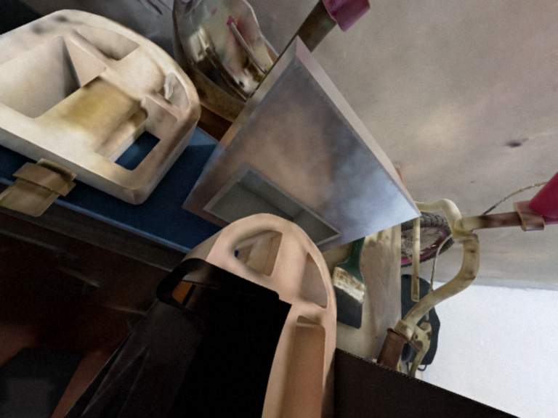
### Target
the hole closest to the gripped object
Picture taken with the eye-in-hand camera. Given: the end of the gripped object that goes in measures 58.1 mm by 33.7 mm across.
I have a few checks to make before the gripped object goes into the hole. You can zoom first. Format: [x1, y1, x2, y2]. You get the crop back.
[140, 130, 380, 370]
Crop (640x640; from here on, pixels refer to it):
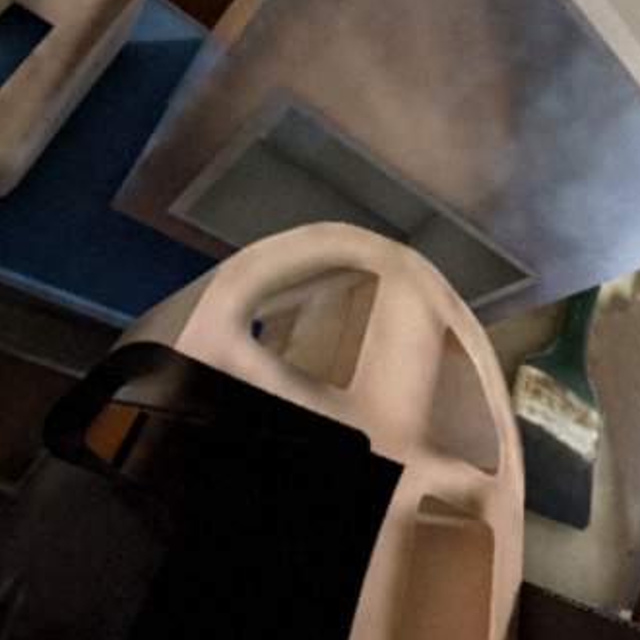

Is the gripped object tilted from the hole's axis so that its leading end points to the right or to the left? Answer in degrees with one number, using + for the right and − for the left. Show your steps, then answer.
Leading end at [358, 284]
20 mm back along its center line: [327, 387]
If it were straight, that would be at [346, 390]
The difference has a component of 20.2 px to the left
At about 6.24 px/mm, that's 20.2 / 6.24 = 3.2 mm
Its rear end leans asin(3.2 / 20) = 9° that way, so its leading end points to the right
Final answer: 9

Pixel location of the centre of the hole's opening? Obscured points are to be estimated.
[362, 246]

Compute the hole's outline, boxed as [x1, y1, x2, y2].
[183, 104, 530, 328]

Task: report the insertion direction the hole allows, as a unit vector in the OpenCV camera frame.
[0.08, -0.75, 0.65]

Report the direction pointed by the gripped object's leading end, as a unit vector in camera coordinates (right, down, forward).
[0.24, -0.73, 0.64]

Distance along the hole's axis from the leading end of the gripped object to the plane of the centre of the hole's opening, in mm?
9.3 mm

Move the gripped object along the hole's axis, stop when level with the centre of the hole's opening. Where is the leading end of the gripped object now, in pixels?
[363, 244]
